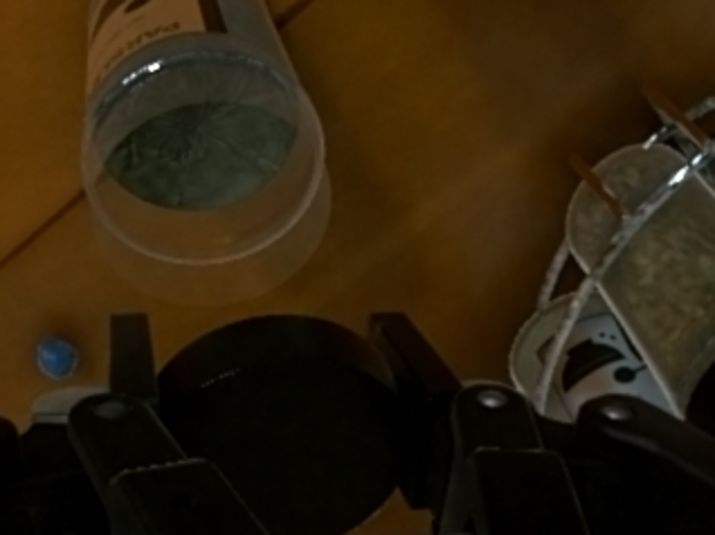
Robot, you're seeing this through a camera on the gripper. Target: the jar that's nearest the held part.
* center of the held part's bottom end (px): [270, 419]
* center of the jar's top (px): [204, 167]
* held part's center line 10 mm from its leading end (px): [277, 459]
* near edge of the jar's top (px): [181, 56]
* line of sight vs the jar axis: 30.3°
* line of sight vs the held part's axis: 41.6°
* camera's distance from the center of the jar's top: 16.2 cm
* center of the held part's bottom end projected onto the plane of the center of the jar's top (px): [248, 310]
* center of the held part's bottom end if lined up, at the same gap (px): [222, 268]
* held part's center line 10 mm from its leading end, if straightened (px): [278, 462]

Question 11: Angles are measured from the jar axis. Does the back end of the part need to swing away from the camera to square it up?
Yes

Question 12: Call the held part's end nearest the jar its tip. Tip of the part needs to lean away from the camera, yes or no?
No

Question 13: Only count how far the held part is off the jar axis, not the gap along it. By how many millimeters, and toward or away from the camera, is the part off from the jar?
33.9 mm away from the camera.

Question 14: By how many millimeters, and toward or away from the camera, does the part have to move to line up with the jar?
33.9 mm toward the camera.
